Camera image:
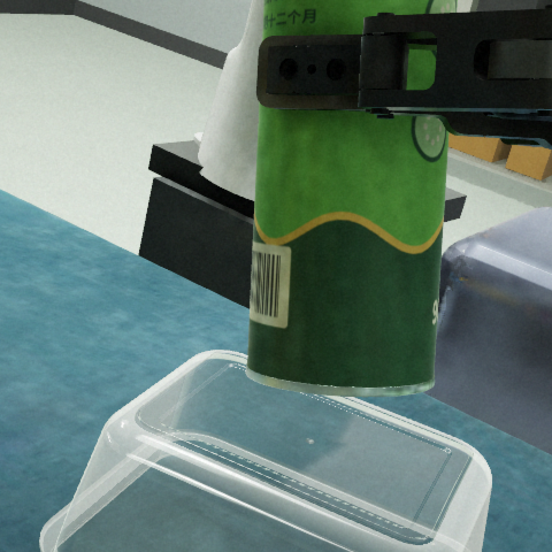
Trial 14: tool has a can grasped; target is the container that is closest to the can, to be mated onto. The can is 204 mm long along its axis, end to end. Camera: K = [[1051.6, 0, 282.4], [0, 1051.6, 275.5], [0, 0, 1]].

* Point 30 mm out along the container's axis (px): [331, 358]
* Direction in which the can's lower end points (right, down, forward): [-0.05, 0.99, 0.09]
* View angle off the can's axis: 79°

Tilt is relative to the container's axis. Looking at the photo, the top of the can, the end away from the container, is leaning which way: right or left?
left

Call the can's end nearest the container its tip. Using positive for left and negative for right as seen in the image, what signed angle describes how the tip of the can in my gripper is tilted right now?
-12°
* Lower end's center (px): [339, 377]

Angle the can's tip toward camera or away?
away
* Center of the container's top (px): [309, 436]

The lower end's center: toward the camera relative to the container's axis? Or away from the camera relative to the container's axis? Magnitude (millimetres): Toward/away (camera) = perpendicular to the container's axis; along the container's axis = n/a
Away, 15.1 mm

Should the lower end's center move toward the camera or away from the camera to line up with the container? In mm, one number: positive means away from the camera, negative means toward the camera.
-15.1
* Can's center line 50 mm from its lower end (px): [347, 233]
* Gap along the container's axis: 17.0 mm

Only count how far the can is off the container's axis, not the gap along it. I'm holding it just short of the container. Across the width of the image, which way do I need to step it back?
To the left.
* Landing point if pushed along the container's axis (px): [327, 420]
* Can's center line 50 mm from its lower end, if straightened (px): [377, 245]
